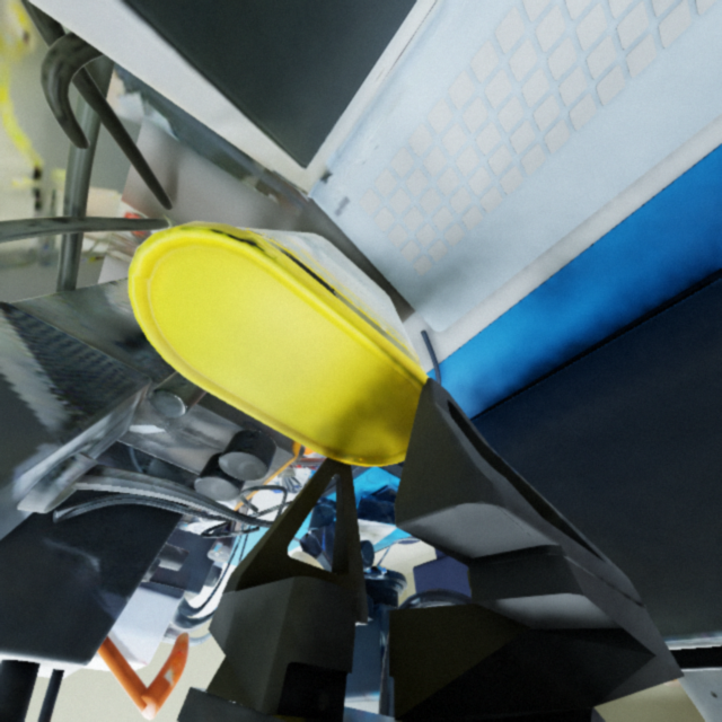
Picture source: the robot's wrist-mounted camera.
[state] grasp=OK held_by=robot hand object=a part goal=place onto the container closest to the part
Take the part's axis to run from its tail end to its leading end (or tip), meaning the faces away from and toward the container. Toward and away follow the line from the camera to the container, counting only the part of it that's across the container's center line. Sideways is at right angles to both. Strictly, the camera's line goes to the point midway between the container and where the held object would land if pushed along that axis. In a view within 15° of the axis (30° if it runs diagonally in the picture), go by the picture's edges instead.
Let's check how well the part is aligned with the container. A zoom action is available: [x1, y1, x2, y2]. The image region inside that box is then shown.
[110, 100, 520, 510]
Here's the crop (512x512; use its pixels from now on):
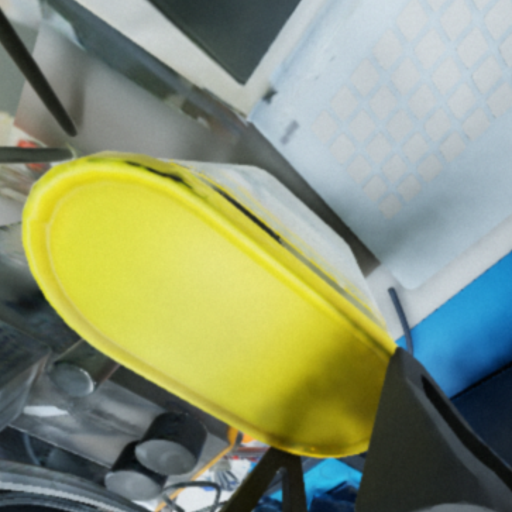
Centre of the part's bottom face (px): [244, 338]
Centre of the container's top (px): [252, 318]
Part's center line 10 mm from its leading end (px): [237, 353]
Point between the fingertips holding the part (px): [338, 406]
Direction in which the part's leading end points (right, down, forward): [0.10, -0.56, 0.82]
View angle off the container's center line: 32°
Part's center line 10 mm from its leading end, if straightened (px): [238, 352]
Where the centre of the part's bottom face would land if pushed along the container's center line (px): [252, 320]
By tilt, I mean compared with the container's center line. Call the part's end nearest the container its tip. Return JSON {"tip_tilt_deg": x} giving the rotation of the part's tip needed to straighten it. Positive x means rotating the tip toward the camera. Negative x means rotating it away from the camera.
{"tip_tilt_deg": -5}
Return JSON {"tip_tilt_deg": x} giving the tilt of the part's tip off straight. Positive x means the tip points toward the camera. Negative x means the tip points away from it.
{"tip_tilt_deg": 5}
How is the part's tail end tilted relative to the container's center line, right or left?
Left
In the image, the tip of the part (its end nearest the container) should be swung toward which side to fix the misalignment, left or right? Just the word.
left
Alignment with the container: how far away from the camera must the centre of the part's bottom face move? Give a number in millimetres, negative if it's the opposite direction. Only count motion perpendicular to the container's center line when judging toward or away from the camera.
-1.2
